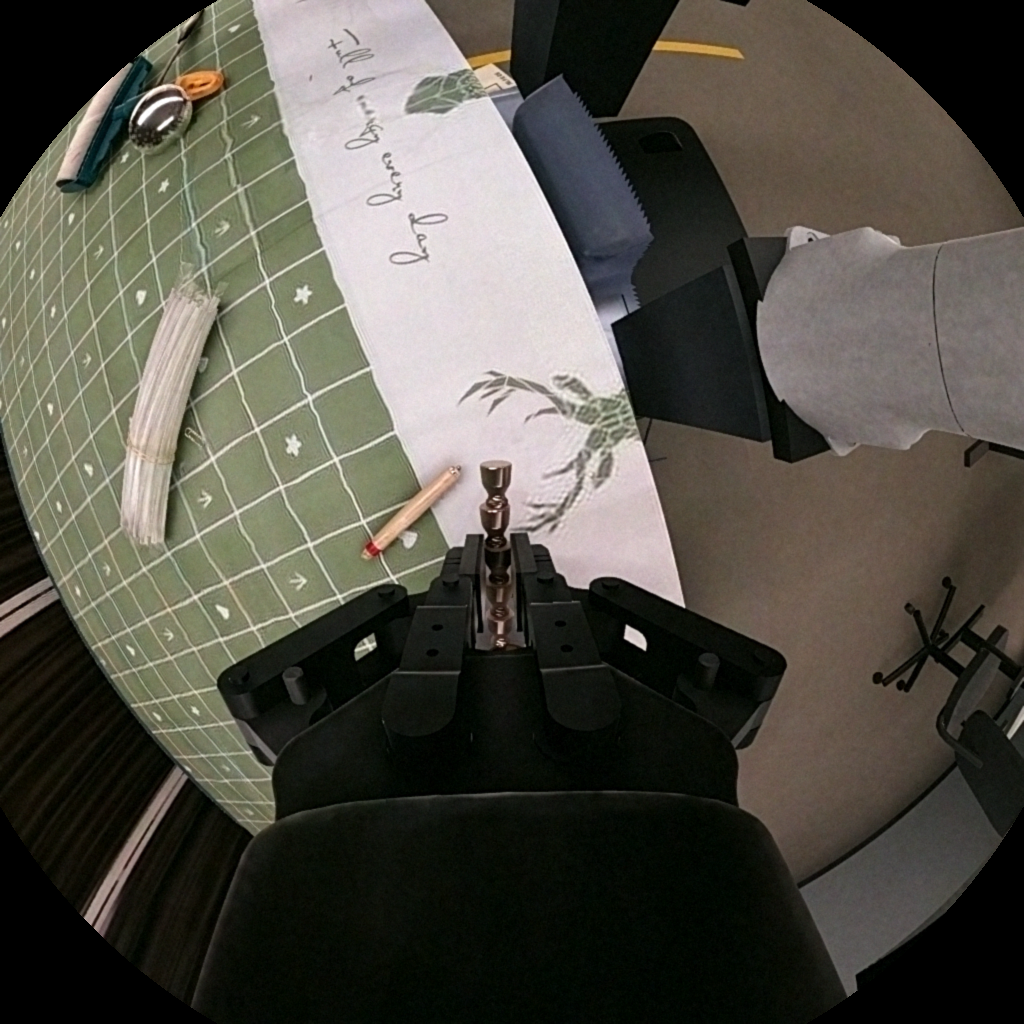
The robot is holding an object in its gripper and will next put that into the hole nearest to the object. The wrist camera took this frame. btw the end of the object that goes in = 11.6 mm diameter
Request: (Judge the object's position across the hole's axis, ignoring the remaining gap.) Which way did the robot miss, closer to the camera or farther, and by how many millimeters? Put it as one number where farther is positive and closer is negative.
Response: +3.4 mm
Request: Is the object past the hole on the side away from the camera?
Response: Yes
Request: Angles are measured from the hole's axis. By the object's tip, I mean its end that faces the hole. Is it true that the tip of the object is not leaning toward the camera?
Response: Yes
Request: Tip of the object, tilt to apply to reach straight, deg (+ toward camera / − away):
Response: 3°
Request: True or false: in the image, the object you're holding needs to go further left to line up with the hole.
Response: False
